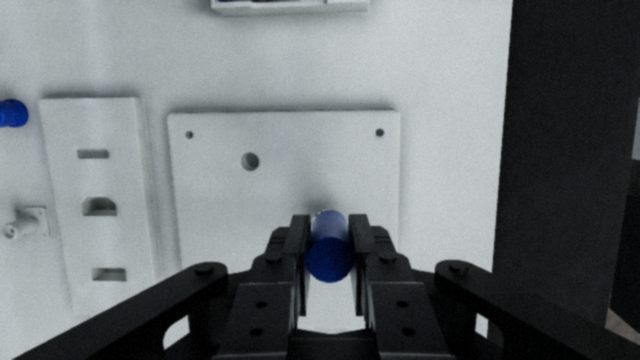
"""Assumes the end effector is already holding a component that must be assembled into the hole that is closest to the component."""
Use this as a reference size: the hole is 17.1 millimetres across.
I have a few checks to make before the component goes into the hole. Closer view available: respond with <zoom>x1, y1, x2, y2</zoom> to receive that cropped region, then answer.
<zoom>250, 180, 390, 320</zoom>
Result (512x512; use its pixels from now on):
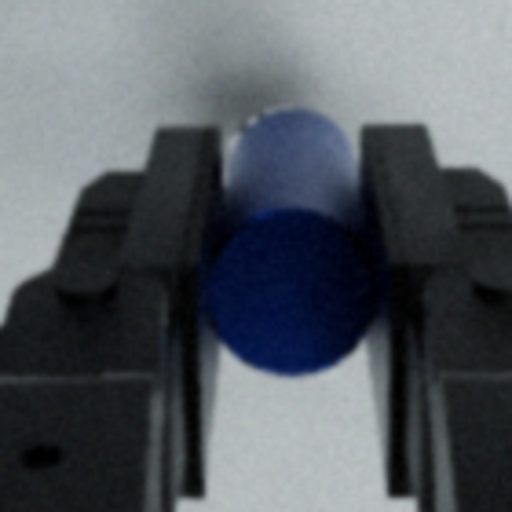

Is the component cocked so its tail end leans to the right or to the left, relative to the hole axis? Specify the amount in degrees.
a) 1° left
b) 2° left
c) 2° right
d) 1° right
c

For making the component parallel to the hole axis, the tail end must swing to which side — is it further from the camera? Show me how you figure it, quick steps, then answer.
If it were straight, the component would be seen about 19° from end-on
It's seen about 13° from end-on
Its tail end leans 19 - 13 = 6° nearer to the camera, so its leading end points further from the camera
=> Yes

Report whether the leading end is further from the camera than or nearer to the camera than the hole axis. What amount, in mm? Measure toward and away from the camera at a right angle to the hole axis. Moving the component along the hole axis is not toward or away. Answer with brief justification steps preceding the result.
Leading end at (293, 170), hole at (290, 170)
Gap along the axis ≈ 10.1 mm
Pushed straight in, it lands at (298, 145)
Its miss has a component of 25.8 px nearer to the camera
Scale that way ≈ 7.16 px/mm
Offset = 25.8 / 7.16 = 3.6 mm
=> 3.6 mm nearer

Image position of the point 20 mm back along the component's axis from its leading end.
(292, 211)

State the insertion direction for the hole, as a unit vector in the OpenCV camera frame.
[0.09, -0.21, 0.97]

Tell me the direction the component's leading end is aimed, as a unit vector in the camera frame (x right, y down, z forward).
[0.03, -0.12, 0.99]

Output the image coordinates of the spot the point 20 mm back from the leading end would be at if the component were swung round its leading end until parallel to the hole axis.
(281, 227)
